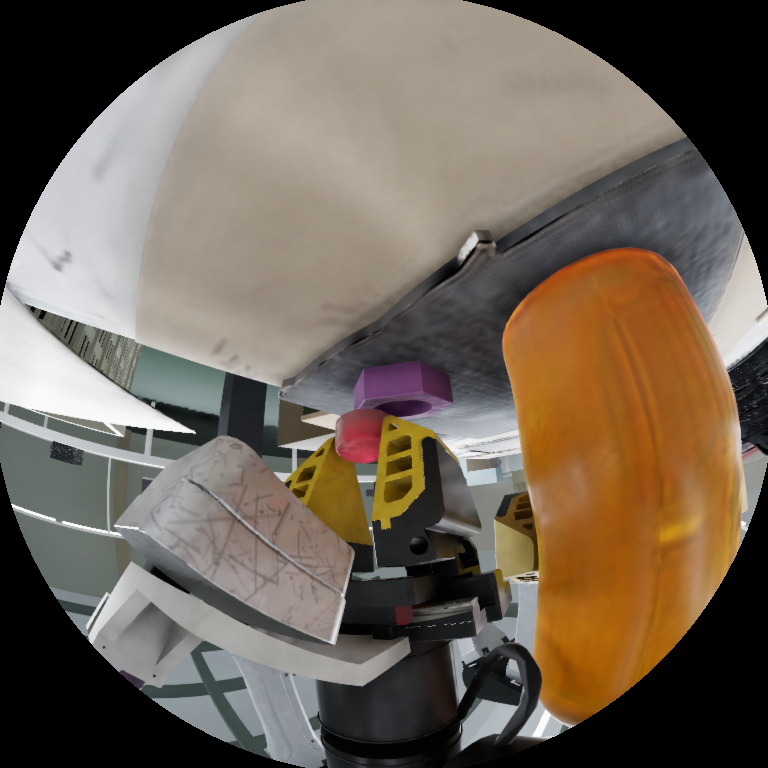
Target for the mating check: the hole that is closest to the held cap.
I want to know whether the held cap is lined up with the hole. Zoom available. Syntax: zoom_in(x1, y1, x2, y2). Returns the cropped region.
zoom_in(220, 300, 460, 540)
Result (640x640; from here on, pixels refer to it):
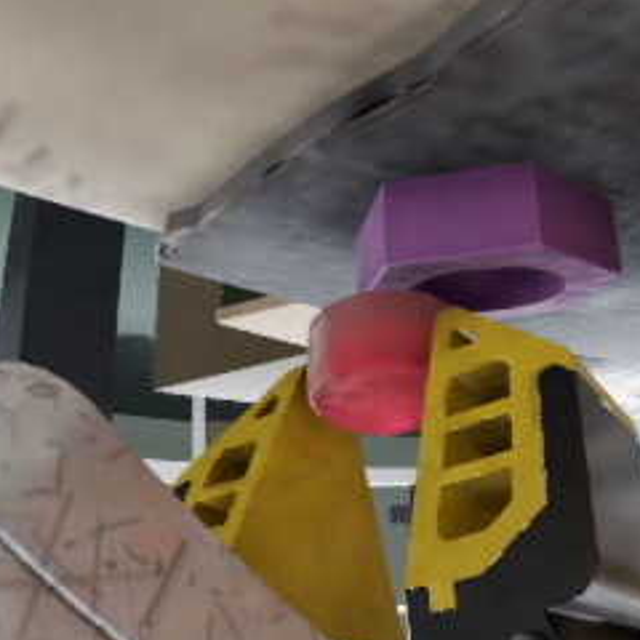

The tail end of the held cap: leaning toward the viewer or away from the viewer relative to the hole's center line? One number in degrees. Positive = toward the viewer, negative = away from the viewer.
19

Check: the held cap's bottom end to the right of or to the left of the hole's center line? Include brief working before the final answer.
Leading end at x=386, y=331, hole at x=486, y=292
Gap along the axis ≈ 7.8 mm
Pushed straight in, it lands at x=385, y=294
Its miss has a component of 101.5 px to the left
Scale that way ≈ 4.77 px/mm
Offset = 101.5 / 4.77 = 21.3 mm
Answer: Left

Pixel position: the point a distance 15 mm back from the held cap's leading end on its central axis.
x=389, y=396

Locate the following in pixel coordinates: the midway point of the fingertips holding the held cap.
x=388, y=348

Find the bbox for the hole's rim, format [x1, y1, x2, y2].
[406, 267, 566, 312]

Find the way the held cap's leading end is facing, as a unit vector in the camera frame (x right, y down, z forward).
[-0.08, -0.76, 0.64]

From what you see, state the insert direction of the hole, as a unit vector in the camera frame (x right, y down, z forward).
[-0.05, -0.93, 0.36]

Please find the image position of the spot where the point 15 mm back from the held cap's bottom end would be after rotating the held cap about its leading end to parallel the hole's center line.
x=389, y=403

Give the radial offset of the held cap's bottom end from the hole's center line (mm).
21.4 mm
